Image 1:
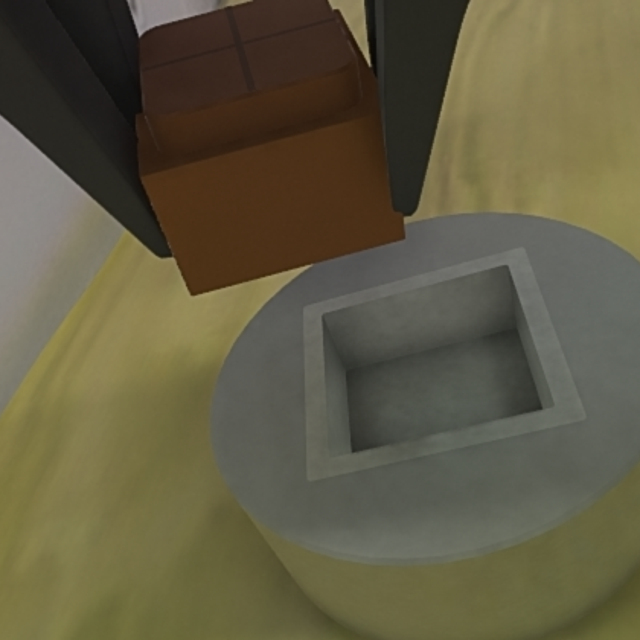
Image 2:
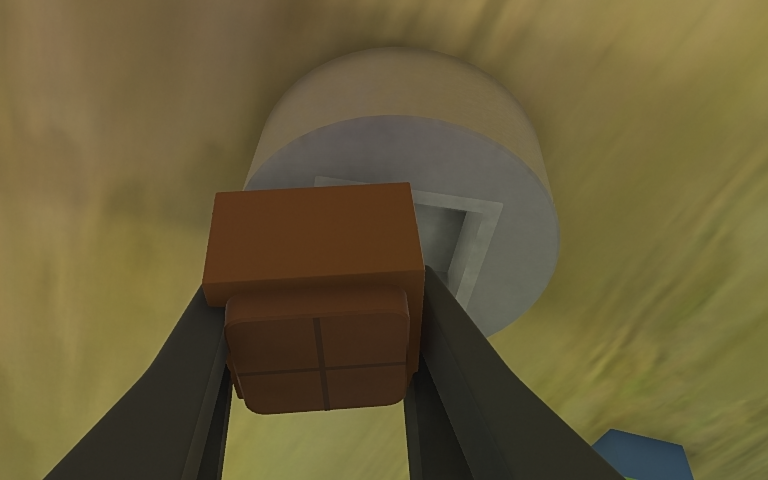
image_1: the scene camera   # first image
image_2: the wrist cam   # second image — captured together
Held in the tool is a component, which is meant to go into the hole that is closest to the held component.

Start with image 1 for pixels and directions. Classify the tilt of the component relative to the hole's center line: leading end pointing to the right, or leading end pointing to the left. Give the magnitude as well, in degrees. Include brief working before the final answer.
Leading end at [280, 205]
20 mm back along its center line: [247, 77]
If it were straight, that would be at [229, 79]
The difference has a component of 18.4 px to the right
At about 7.45 px/mm, that's 18.4 / 7.45 = 2.5 mm
Its rear end leans asin(2.5 / 20) = 7° that way, so its leading end points to the left
=> left, 7°
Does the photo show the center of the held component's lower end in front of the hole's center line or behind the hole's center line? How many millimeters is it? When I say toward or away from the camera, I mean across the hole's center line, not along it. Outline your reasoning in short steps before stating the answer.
Image 1: leading end at [280, 205], hole at [424, 354]
Image 2: leading end at [320, 253], hole at [395, 257]
Let g be the gap along the axis, d the offset away from image 1's camera, and s the offset to the right in image 1
s ≈ -13.2 mm
In image 1 it looks 28.5 mm out along the axis: 0.72 g + 0.69 d + 0.06 s = 28.5
In image 2 it looks -0.2 mm out along the axis: 0.69 g - 0.72 d - 0.01 s = -0.2
Solving: g = 21.0 mm, d = 20.6 mm
=> behind, 20.6 mm
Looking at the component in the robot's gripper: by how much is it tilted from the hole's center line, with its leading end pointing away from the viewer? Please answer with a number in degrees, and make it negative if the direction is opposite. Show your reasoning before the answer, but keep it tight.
If it were straight, the component would be seen about 61° from end-on
It's seen about 57° from end-on
Its rear end leans 61 - 57 = 4° toward the viewer, so its leading end points away from the viewer
=> 4
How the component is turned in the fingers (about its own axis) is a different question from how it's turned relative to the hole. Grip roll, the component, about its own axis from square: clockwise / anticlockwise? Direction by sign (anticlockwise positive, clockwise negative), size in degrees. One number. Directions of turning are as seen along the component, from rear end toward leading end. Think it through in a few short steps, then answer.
Across its leading end, its midline runs from [182, 232] to [379, 179]
Square in the fingers, that would run from [182, 222] to [382, 187]
So it's rolled about 9° anticlockwise
=> 9
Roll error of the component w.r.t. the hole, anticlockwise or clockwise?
anticlockwise
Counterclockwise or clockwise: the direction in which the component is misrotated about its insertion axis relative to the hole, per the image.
counterclockwise
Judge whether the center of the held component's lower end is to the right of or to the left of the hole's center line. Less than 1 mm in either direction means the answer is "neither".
left
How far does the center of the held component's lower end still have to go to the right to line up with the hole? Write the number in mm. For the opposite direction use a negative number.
13.2
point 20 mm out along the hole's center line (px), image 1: [394, 251]
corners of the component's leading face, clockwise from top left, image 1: [175, 177], [356, 129], [406, 239], [190, 297]
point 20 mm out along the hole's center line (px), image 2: [392, 325]
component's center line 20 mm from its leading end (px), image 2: [322, 345]
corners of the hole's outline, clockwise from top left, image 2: [330, 190], [484, 213], [449, 314], [317, 296]
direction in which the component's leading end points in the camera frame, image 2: [-0.08, -0.72, 0.69]
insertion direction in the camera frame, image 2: [0.04, -0.67, 0.74]
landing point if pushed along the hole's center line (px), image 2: [332, 183]
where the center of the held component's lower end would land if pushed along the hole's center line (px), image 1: [322, 306]
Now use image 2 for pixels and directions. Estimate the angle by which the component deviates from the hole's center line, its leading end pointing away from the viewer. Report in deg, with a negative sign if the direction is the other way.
-3
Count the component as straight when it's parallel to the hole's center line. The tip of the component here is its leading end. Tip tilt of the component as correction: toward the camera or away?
As correction, the tip should be tilted 3° away from the camera.
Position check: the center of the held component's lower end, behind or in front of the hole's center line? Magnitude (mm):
in front, 19.2 mm
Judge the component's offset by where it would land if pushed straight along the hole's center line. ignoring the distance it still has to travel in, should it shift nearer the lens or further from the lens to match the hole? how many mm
further from the lens, 19.2 mm
